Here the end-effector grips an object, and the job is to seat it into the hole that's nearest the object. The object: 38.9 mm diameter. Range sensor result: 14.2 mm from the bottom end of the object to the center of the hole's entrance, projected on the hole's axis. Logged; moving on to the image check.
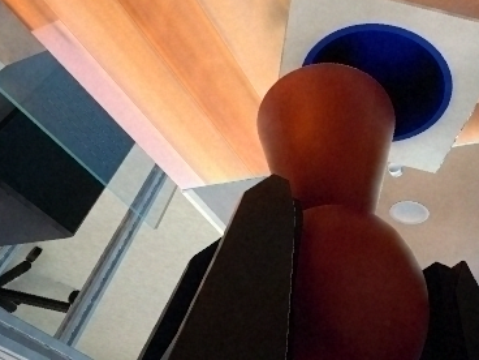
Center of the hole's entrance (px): (373, 90)
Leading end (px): (326, 123)
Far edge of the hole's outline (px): (363, 137)
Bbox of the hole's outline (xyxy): [306, 30, 444, 138]
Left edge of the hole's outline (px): (306, 79)
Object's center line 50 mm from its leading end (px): (335, 273)
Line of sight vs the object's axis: 33.7 deg
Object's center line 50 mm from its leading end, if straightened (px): (287, 296)
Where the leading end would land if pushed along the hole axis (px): (332, 91)

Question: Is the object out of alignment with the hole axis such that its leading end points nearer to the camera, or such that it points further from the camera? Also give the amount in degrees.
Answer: Further, 11.5 deg

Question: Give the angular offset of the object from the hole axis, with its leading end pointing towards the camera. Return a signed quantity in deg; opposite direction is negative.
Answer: -11.5

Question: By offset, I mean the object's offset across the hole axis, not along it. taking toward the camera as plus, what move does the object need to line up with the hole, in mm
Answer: +3.3 mm

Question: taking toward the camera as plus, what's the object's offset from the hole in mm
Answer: -3.3 mm

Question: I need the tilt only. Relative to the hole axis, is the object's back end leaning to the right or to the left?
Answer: Right

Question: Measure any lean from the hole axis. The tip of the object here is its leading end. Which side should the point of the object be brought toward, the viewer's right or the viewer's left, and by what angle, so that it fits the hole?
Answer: The viewer's right, 9.6°
